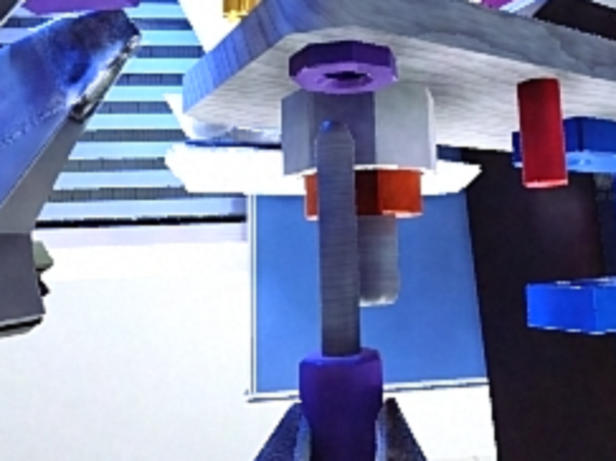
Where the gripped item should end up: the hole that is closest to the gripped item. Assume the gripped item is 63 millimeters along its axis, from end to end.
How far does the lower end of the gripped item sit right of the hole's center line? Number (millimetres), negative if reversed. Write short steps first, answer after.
Leading end at [333, 121], hole at [344, 80]
Gap along the axis ≈ 6.6 mm
Pushed straight in, it lands at [332, 87]
Its miss has a component of 11.6 px left
Scale that way ≈ 5.48 px/mm
Offset = 11.6 / 5.48 = 2.1 mm
Answer: -2.1
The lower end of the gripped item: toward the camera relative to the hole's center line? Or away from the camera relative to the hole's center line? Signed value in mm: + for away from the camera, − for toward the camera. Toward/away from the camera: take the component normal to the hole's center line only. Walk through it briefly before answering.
Leading end at [333, 121], hole at [344, 80]
Gap along the axis ≈ 6.6 mm
Pushed straight in, it lands at [332, 87]
Its miss has a component of 7.0 px away from the camera
Scale that way ≈ 1.55 px/mm
Offset = 7.0 / 1.55 = 4.5 mm
Answer: 4.5
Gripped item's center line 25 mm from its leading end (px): [338, 258]
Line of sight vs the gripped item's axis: 78°
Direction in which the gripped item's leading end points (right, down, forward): [-0.05, -0.99, 0.15]
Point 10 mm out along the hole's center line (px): [345, 134]
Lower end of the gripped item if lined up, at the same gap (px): [345, 115]
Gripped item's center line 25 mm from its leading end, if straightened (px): [336, 258]
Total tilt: 1°
